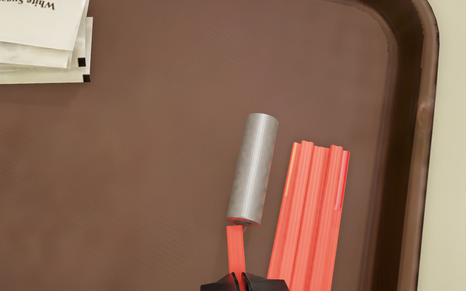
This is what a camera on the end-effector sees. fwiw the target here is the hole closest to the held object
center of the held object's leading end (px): (234, 225)
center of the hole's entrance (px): (242, 222)
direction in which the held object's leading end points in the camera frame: [-0.07, -0.97, 0.22]
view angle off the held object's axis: 85°
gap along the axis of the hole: 1.6 mm
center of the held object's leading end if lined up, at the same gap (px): (242, 225)

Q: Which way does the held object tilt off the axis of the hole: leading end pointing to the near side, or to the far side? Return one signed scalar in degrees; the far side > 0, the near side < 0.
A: -8

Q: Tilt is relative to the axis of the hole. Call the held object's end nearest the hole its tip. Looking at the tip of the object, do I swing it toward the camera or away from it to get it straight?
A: Away

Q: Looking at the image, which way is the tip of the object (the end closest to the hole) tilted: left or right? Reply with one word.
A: left

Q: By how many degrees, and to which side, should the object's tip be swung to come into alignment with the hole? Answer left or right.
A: 15 degrees, right

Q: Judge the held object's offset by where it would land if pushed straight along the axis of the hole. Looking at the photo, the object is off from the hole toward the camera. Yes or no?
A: No

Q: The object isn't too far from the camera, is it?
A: Yes, it is.
